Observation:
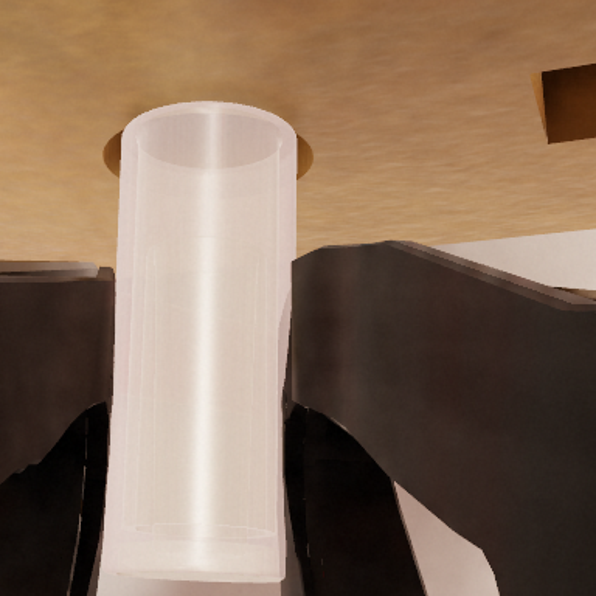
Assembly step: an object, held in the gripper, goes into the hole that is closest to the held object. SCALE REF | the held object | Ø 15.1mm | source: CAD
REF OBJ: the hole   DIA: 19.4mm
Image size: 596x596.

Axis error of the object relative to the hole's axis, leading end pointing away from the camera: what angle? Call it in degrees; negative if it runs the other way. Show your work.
If it were straight, the object would be seen about 65° from end-on
It's seen about 65° from end-on
Its rear end leans 65 - 65 = 0°
Final answer: 0

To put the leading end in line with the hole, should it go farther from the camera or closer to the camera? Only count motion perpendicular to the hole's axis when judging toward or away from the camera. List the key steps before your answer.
Leading end at [209, 139], hole at [207, 159]
Gap along the axis ≈ 1.0 mm
Pushed straight in, it lands at [209, 129]
Its miss has a component of 30.5 px closer to the camera
Scale that way ≈ 4.67 px/mm
Offset = 30.5 / 4.67 = 6.5 mm
Final answer: farther

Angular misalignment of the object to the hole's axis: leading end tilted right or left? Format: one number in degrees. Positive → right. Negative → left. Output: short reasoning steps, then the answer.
Leading end at [209, 139]
30 mm back along its center line: [201, 491]
If it were straight, that would be at [202, 490]
The difference has a component of 1.4 px left
At about 12.86 px/mm, that's 1.4 / 12.86 = 0.1 mm
Its rear end leans asin(0.1 / 30) = 0° that way
Final answer: 0
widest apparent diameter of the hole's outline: 210 px
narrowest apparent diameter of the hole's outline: 86 px
